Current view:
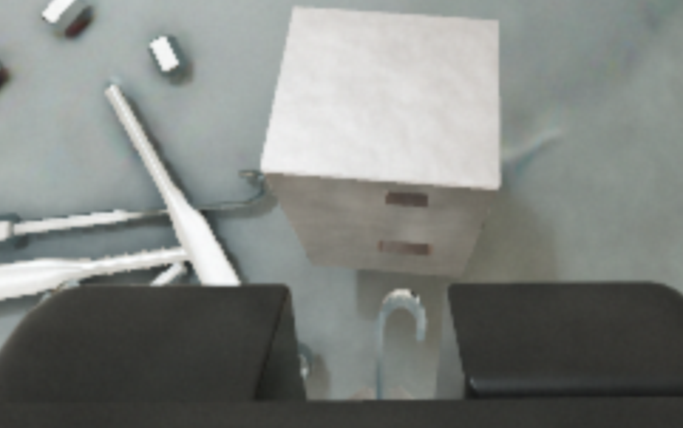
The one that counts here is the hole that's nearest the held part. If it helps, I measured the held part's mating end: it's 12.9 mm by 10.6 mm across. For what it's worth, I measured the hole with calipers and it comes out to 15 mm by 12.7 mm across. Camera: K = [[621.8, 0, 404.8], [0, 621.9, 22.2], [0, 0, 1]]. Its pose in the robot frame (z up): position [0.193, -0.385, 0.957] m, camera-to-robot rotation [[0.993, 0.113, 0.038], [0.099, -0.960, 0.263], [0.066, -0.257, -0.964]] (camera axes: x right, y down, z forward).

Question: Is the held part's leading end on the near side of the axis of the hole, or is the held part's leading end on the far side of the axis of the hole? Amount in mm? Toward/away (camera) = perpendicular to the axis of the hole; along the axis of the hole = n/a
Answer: Can't tell exactly from this view: probably between 4.0 mm to the near side and 9.0 mm to the far side. I'd look again from closer, or from another side.

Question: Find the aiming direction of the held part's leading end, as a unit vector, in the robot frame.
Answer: [-0.07, 0.88, -0.47]

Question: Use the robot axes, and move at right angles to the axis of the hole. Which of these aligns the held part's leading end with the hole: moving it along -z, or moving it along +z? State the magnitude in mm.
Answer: Can't tell exactly from this view: probably between 3.0 mm -z and 11.0 mm +z. A closer look or another angle would help.

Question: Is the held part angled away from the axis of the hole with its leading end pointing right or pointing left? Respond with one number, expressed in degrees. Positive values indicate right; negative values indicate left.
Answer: -5

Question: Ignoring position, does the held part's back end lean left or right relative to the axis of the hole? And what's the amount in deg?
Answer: 5 degrees right

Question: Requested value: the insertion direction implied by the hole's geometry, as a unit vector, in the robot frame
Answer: [0.00, 0.95, -0.30]

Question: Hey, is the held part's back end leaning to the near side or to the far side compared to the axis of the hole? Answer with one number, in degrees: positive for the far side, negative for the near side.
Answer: -10

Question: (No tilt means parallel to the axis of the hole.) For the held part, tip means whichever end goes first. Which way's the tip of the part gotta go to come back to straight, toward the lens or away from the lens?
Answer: Toward

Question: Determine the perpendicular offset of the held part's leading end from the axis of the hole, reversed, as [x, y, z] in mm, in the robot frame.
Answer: [-0.3, 1.4, 4.4]

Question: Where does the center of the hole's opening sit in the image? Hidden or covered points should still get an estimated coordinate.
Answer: [404, 248]

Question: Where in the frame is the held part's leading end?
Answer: [401, 294]

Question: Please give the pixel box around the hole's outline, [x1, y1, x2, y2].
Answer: [375, 239, 434, 255]

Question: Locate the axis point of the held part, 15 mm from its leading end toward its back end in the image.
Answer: [401, 357]

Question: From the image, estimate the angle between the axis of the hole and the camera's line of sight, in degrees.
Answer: 77

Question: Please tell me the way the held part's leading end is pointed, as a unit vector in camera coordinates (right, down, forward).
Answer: [-0.01, -0.73, 0.68]

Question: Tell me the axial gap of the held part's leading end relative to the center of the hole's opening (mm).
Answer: 10.6

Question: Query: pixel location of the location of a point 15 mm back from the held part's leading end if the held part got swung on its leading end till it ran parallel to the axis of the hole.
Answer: [396, 359]

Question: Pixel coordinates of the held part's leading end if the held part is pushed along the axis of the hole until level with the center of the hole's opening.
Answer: [404, 252]
